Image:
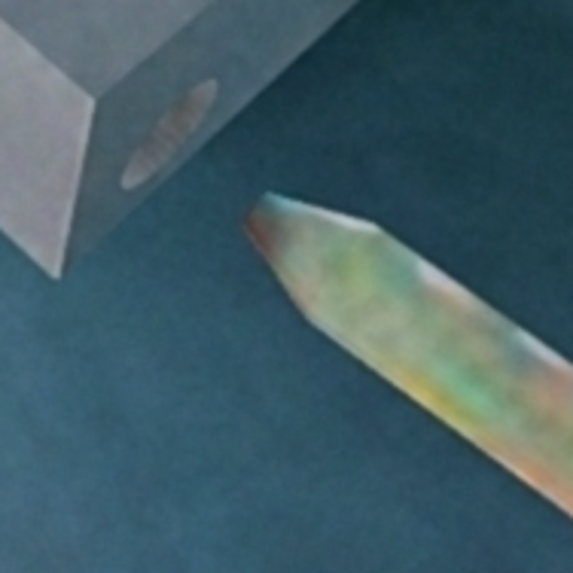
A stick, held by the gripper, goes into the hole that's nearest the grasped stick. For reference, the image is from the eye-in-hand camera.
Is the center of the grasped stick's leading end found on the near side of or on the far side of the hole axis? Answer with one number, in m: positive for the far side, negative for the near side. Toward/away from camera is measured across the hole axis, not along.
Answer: -0.0045
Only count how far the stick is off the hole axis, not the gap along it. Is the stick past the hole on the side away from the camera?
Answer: No
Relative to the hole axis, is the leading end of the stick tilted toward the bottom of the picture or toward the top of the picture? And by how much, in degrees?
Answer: Down, 5 degrees
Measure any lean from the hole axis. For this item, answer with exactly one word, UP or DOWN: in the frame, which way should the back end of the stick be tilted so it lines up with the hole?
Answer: DOWN
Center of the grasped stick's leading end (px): [254, 208]
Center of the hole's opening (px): [170, 134]
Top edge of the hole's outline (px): [216, 80]
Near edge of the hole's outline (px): [157, 122]
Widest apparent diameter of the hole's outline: 142 px
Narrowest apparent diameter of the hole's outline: 33 px
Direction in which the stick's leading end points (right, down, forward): [-0.80, -0.55, 0.25]
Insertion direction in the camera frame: [-0.75, -0.62, 0.24]
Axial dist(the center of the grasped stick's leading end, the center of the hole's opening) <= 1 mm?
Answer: No
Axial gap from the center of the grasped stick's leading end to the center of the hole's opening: 0.0128 m
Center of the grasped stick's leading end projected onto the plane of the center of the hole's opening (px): [162, 128]
